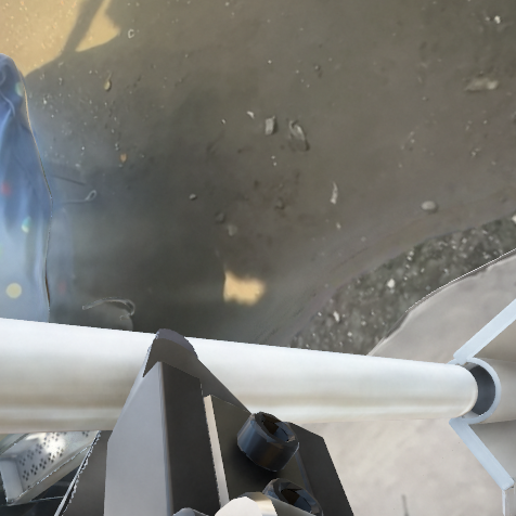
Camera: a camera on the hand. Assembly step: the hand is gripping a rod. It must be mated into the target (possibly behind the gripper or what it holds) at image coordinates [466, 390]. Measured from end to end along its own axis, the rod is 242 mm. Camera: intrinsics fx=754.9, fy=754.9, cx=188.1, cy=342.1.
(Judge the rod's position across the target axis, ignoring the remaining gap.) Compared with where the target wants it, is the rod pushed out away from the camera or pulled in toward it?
Pushed out
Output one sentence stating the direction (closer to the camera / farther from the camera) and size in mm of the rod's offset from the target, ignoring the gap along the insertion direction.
The rod is 2.1 mm farther from the camera.
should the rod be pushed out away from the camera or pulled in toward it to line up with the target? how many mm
pulled in toward the camera, 2.1 mm
